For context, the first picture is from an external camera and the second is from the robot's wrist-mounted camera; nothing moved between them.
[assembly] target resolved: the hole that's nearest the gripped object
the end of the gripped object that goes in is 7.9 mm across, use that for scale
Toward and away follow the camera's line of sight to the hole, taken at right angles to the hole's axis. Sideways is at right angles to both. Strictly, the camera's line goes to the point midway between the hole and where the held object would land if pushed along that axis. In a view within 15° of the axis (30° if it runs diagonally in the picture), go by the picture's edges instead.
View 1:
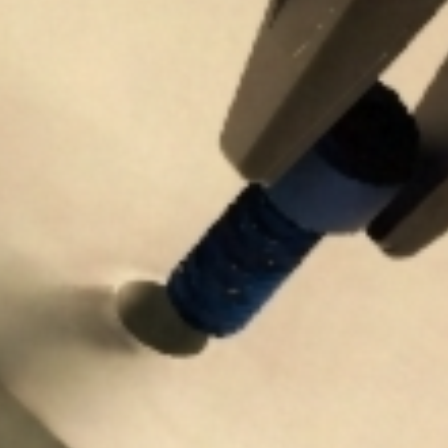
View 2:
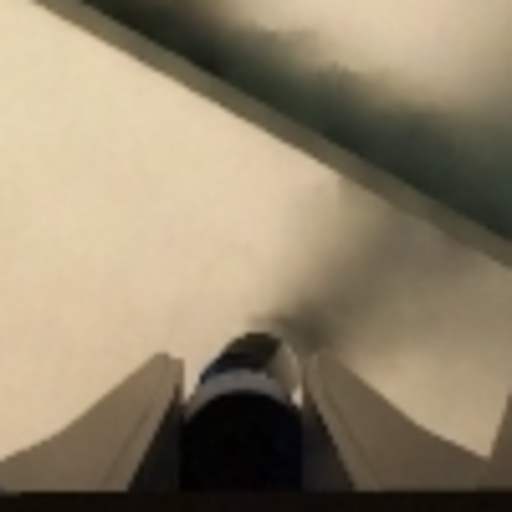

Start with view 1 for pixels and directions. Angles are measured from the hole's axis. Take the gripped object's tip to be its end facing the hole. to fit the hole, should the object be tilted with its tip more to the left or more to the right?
right
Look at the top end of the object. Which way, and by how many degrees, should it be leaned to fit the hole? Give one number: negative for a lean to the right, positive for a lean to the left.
+4.7°
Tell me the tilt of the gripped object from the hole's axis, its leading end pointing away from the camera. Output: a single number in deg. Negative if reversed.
9.0
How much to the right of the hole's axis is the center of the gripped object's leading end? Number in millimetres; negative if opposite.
2.4
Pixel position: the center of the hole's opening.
(161, 317)
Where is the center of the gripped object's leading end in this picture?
(205, 303)
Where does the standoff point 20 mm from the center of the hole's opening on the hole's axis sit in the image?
(268, 160)
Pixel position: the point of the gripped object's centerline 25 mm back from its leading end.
(343, 143)
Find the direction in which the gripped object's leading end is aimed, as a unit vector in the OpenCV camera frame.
[-0.44, 0.53, 0.73]
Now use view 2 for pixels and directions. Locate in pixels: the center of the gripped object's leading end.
(233, 393)
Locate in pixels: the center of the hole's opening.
(255, 378)
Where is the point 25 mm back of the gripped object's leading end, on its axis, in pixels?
(241, 459)
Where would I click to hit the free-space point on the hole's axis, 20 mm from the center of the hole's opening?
(272, 466)
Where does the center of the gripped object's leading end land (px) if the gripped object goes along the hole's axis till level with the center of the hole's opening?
(231, 380)
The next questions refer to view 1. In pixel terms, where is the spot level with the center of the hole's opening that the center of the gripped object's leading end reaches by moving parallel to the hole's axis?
(188, 328)
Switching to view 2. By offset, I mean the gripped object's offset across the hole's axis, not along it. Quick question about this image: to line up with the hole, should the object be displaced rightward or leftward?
It should be displaced rightward.
